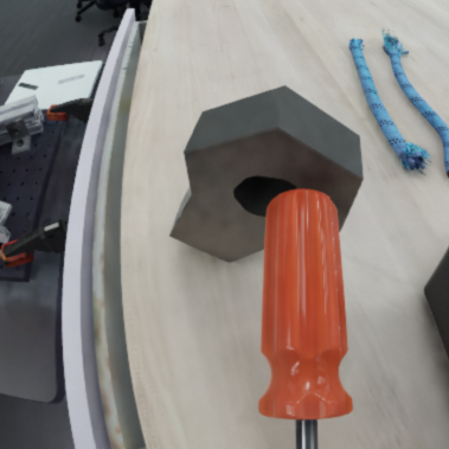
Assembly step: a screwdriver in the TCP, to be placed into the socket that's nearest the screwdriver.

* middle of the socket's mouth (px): [269, 199]
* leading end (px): [301, 202]
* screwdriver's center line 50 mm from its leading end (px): [303, 319]
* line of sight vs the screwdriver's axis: 59°
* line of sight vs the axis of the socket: 54°
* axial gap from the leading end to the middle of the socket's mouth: 7.7 mm
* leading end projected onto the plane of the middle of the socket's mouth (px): [302, 188]
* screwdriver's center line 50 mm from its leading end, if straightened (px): [291, 317]

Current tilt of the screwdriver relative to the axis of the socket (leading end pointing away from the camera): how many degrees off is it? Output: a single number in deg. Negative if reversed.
-4

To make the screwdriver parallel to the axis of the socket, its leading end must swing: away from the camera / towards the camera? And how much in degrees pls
away, 4°

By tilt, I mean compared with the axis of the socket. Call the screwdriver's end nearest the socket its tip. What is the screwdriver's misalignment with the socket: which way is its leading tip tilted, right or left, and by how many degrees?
Left, 5 degrees

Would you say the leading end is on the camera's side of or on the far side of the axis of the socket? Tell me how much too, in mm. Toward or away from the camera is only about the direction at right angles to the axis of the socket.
camera's side, 11.0 mm
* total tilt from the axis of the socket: 6°
